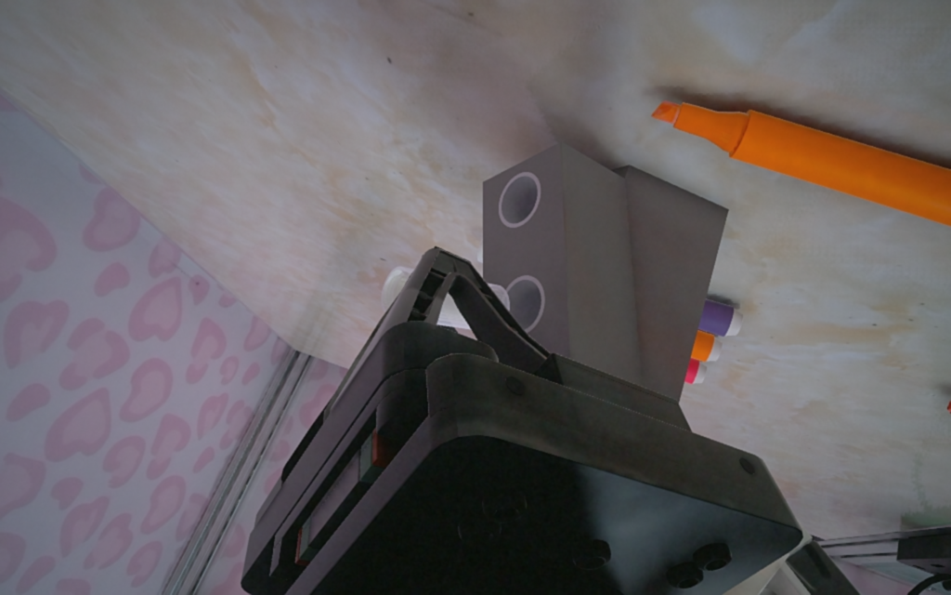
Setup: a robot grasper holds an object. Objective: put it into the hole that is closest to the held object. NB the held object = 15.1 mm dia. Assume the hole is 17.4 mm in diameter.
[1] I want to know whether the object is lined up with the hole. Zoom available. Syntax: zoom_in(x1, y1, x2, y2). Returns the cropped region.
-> zoom_in(360, 210, 620, 470)
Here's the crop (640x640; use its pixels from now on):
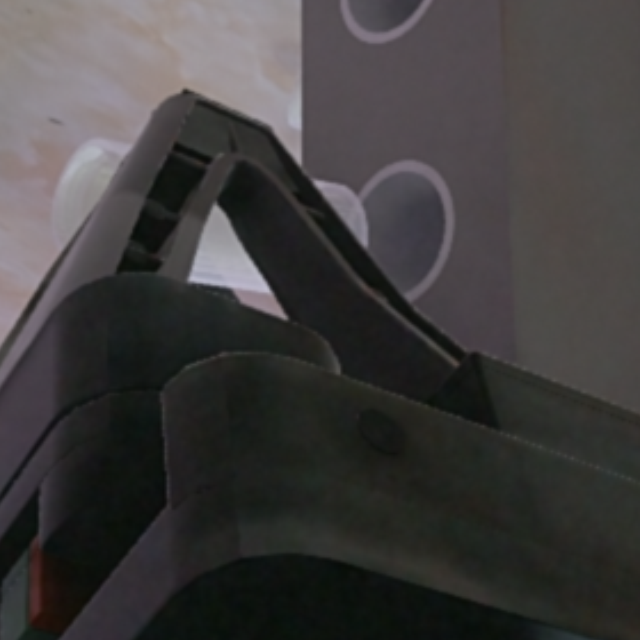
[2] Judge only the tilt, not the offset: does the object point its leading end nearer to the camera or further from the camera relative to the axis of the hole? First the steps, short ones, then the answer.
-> If it were straight, the object would be seen about 48° from end-on
It's seen about 50° from end-on
Its back end leans 50 - 48 = 2° further from the camera, so its leading end points nearer to the camera
=> nearer
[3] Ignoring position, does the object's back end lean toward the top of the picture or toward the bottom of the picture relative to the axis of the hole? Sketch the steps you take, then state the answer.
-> Leading end at (328, 242)
30 mm back along its center line: (132, 210)
If it were straight, that would be at (143, 191)
The difference has a component of 21.7 px toward the bottom of the picture
At about 8.65 px/mm, that's 21.7 / 8.65 = 2.5 mm
Its back end leans asin(2.5 / 30) = 5° that way, so its leading end points toward the top of the picture
=> down
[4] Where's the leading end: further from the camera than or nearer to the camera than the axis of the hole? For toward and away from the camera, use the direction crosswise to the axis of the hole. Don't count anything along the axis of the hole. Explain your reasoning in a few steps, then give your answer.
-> Leading end at (328, 242), hole at (396, 233)
Gap along the axis ≈ 13.8 mm
Pushed straight in, it lands at (401, 262)
Its miss has a component of 12.7 px nearer to the camera
Scale that way ≈ 5.27 px/mm
Offset = 12.7 / 5.27 = 2.4 mm
=> nearer
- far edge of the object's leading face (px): (293, 231)
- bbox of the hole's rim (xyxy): [351, 171, 445, 296]
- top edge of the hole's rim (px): (414, 171)
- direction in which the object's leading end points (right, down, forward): [0.78, 0.13, 0.62]
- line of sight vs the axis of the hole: 45°
